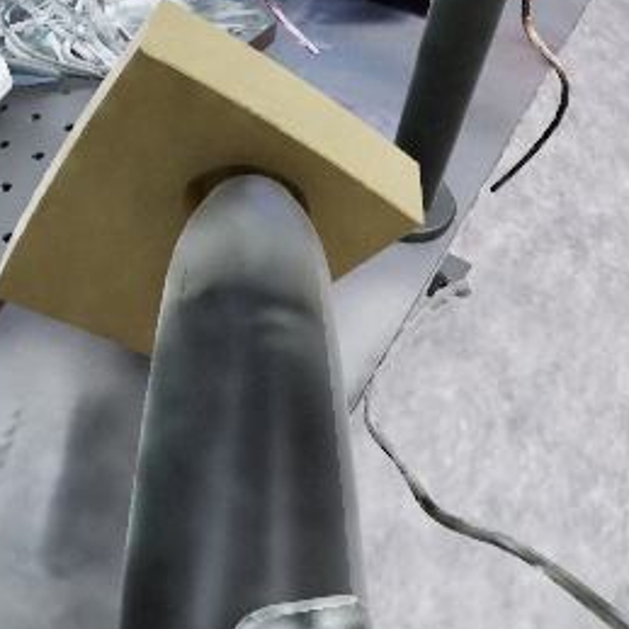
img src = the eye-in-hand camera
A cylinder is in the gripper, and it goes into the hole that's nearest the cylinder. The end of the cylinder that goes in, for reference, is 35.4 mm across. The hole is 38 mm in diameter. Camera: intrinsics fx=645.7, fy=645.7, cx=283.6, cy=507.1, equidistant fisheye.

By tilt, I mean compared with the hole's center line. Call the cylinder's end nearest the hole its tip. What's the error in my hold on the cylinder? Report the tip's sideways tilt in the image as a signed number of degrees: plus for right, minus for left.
-3°

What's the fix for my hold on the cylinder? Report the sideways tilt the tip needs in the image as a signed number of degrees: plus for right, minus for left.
3°

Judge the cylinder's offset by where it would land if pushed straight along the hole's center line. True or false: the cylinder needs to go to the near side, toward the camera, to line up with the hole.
False

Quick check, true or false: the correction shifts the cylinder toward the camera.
False

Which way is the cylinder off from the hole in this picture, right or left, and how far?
Right, 1.5 mm

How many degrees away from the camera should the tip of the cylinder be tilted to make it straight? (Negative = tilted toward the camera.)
-15°
